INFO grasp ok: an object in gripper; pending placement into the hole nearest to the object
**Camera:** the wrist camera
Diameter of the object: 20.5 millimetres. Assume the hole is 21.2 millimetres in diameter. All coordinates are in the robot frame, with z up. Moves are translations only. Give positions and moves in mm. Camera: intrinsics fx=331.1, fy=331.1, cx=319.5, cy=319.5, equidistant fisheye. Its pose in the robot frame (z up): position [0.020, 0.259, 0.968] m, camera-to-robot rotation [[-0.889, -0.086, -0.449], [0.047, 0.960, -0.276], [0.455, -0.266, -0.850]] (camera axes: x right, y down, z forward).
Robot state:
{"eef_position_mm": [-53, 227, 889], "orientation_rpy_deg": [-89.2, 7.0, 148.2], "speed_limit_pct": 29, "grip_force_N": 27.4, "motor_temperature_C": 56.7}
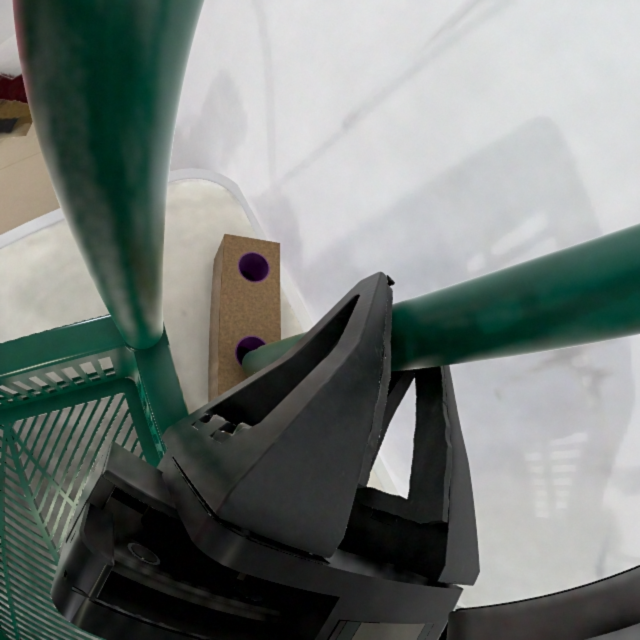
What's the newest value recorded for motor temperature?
56.7 C
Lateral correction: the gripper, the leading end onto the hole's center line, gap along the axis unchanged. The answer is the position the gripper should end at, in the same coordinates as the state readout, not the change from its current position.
[-52, 219, 889]
